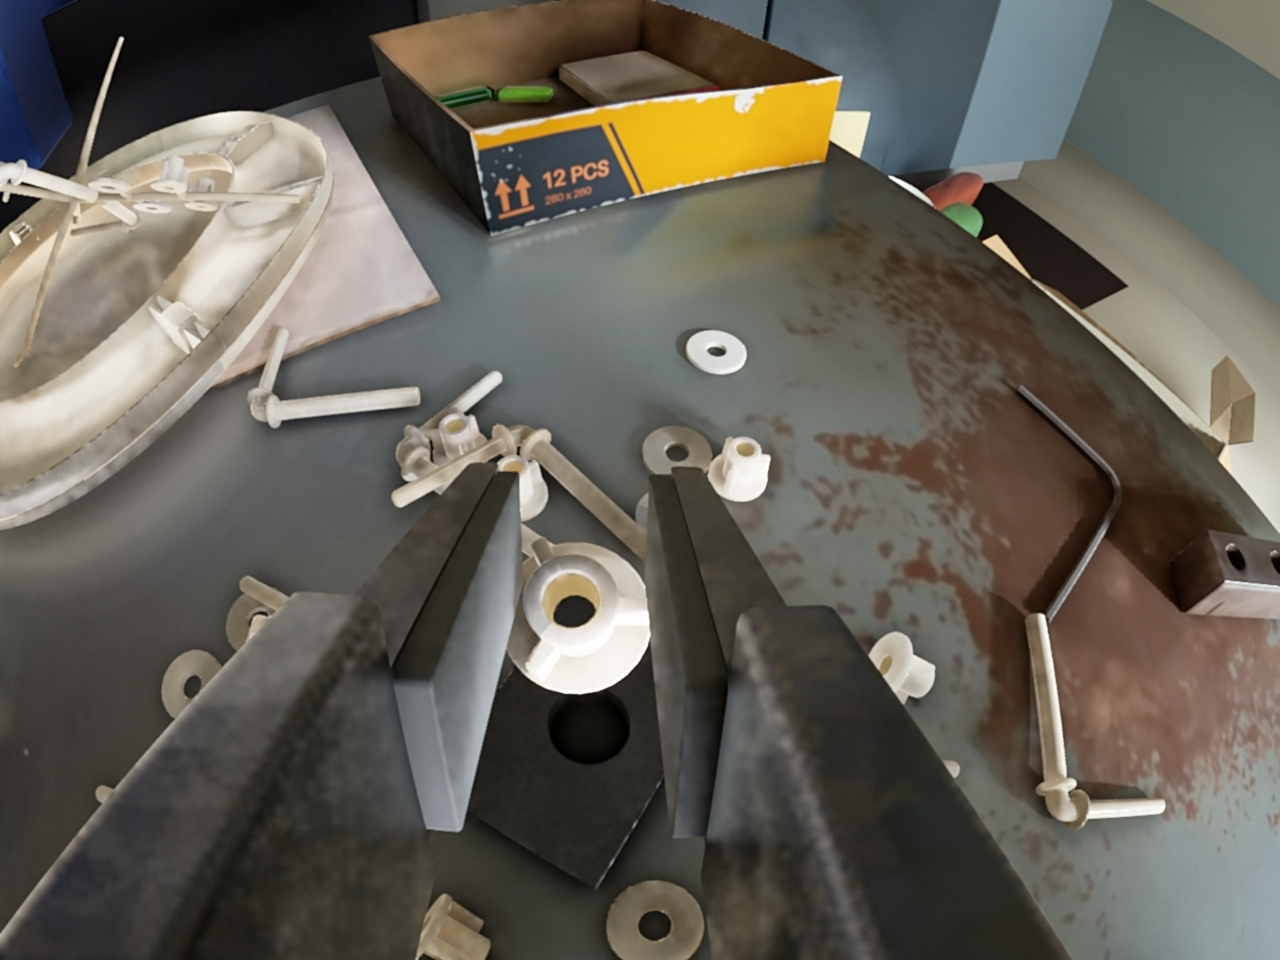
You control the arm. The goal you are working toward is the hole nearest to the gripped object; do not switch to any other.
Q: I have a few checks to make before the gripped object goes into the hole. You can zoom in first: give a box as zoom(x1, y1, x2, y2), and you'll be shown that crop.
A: zoom(320, 450, 790, 920)
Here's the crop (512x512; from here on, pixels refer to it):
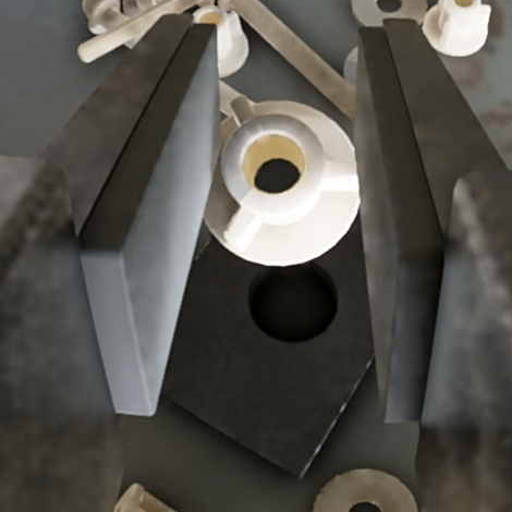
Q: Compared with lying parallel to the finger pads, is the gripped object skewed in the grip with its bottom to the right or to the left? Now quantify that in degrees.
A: left, 1 degree
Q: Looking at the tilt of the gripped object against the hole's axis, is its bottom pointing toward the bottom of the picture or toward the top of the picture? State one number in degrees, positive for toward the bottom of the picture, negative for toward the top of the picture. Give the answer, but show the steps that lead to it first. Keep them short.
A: Bottom at [278, 183]
10 mm back along its center line: [275, 173]
If it were straight, that would be at [275, 152]
The difference has a component of 19.5 px toward the bottom of the picture
At about 6.79 px/mm, that's 19.5 / 6.79 = 2.9 mm
Its tail end leans asin(2.9 / 10) = 17° that way, so its bottom points toward the top of the picture
Final answer: -17
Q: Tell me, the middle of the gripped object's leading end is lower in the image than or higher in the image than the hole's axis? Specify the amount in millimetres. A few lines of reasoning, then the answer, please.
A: Bottom at [278, 183], hole at [292, 298]
Gap along the axis ≈ 94.6 mm
Pushed straight in, it lands at [293, 325]
Its miss has a component of 26.5 px toward the bottom of the picture
Scale that way ≈ 3.52 px/mm
Offset = 26.5 / 3.52 = 7.5 mm
Final answer: lower, 7.5 mm
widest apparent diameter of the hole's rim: 91 px
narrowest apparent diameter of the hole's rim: 85 px
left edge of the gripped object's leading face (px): [197, 179]
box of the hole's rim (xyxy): [247, 256, 338, 342]
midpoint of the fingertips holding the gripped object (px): [287, 86]
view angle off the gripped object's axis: 8 degrees
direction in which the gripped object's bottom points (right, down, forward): [-0.07, 0.34, 0.94]
